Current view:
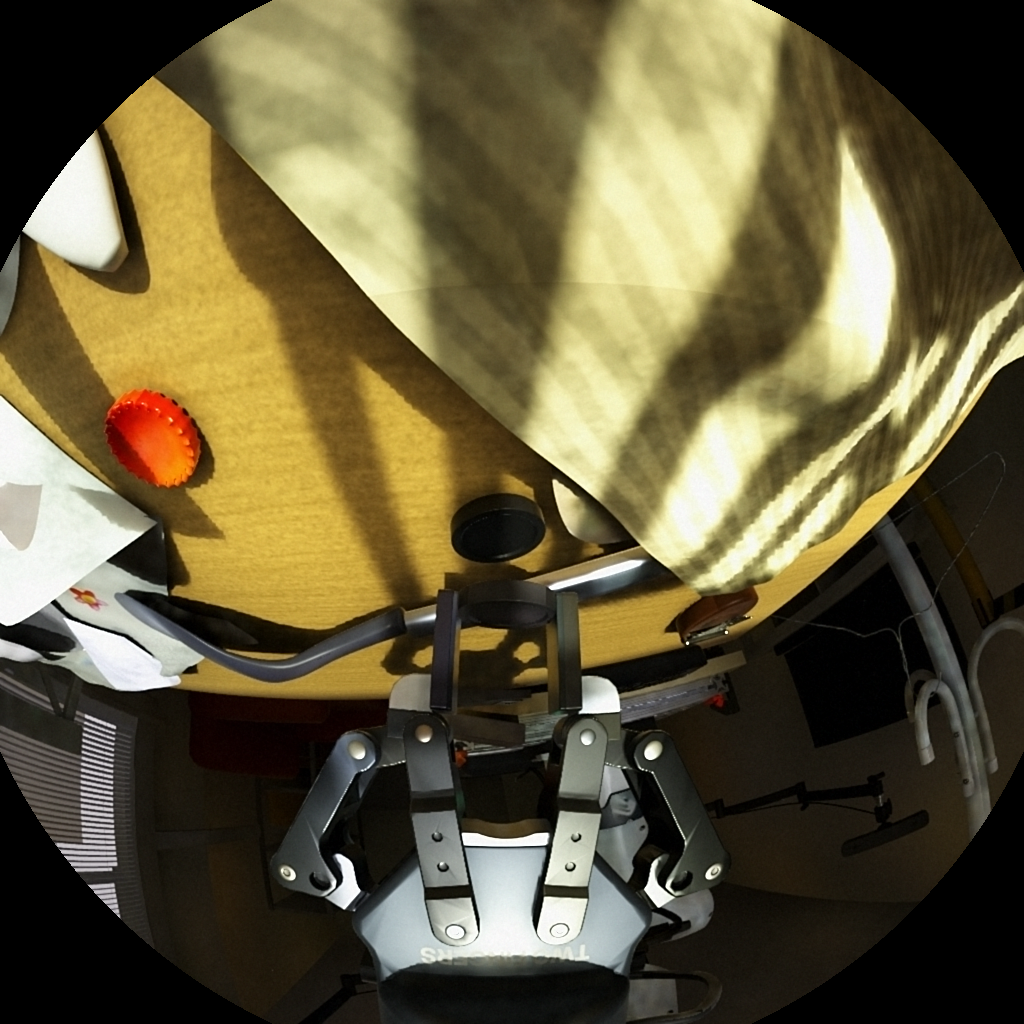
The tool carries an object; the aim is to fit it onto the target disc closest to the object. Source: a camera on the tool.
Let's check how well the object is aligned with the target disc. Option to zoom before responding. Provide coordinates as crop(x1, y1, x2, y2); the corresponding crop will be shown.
crop(400, 500, 610, 710)
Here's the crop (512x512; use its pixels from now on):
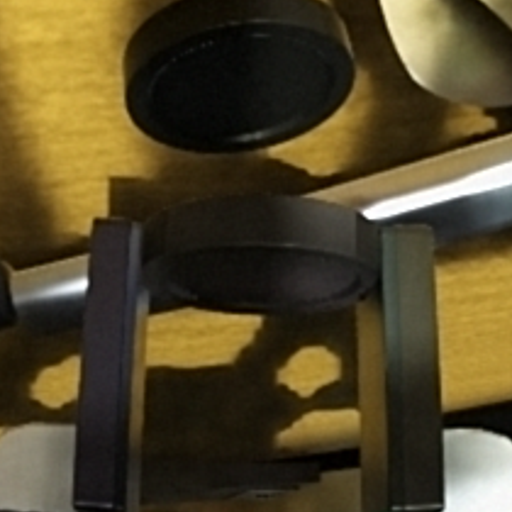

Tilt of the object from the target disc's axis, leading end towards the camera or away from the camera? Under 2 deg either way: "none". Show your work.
If it were straight, the object would be seen about 65° from end-on
It's seen about 71° from end-on
Its tail end leans 71 - 65 = 6° away from the camera, so its leading end points towards the camera
So: towards

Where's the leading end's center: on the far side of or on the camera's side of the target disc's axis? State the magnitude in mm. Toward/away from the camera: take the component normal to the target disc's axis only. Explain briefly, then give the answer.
Leading end at [261, 237], target disc at [241, 95]
Gap along the axis ≈ 19.0 mm
Pushed straight on, it lands at [241, 117]
Its miss has a component of 22.6 px away from the camera
Scale that way ≈ 3.87 px/mm
Offset = 22.6 / 3.87 = 5.8 mm
So: far side, 5.8 mm

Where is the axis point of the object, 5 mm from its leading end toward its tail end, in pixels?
[261, 273]

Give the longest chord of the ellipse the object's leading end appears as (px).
243 px

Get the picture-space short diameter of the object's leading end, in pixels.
81 px

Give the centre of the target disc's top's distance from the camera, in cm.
13.0 cm

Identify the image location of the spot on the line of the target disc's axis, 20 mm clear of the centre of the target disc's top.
[264, 225]

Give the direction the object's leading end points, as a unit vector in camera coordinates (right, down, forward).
[0.01, -0.85, 0.53]
